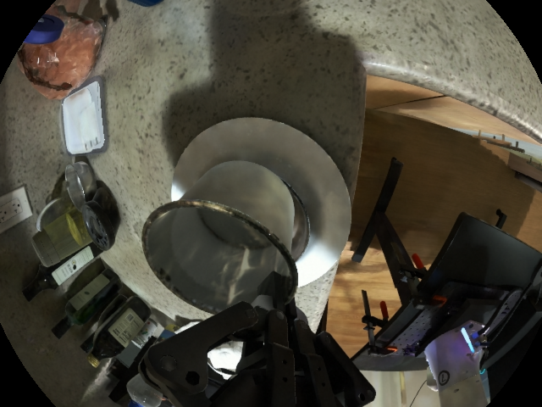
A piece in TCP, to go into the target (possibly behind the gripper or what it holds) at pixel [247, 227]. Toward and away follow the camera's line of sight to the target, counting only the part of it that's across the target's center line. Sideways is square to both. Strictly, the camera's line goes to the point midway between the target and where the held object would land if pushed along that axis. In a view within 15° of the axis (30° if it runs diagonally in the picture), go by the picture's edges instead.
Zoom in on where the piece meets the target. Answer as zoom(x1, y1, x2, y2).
zoom(110, 50, 390, 330)
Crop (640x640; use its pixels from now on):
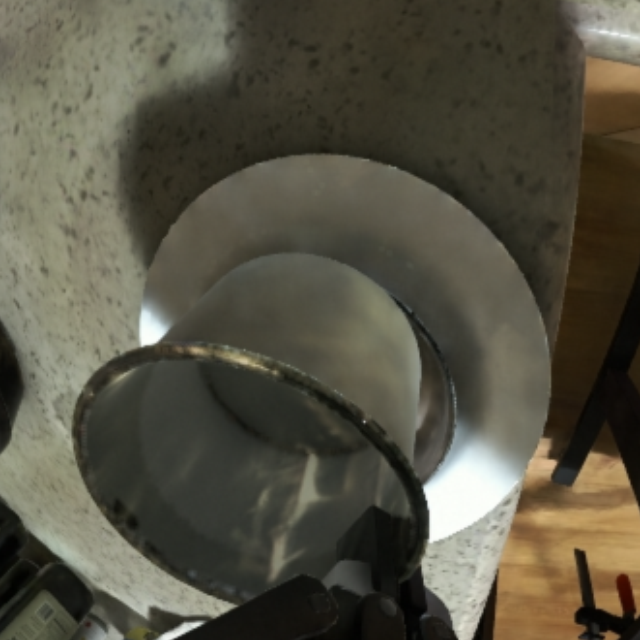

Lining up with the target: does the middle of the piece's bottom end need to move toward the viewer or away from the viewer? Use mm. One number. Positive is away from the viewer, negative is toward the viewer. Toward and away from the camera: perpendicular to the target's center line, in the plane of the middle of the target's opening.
30.5

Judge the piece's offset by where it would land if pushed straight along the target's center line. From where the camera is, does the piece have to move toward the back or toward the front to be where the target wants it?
back

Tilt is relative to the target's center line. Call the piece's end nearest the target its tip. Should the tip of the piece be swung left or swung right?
It should be swung right.

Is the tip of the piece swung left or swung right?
It's swung left.

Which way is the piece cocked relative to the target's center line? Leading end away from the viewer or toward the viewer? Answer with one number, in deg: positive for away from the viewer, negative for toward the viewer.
0

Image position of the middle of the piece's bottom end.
(303, 364)

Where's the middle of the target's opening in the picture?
(314, 405)

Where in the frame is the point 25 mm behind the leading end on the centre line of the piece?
(286, 400)

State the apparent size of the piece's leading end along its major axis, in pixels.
228

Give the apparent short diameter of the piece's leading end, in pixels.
192

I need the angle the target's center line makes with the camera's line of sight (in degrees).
36

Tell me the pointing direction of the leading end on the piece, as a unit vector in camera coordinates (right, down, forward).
[0.12, -0.48, 0.87]

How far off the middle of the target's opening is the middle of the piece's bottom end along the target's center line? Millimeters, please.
25.2 mm

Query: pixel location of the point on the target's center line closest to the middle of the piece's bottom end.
(294, 433)

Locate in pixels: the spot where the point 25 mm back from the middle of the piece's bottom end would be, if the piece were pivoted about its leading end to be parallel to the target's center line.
(277, 393)

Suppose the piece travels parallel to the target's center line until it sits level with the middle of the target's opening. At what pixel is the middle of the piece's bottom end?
(324, 341)

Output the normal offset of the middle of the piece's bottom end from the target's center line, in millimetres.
33.9
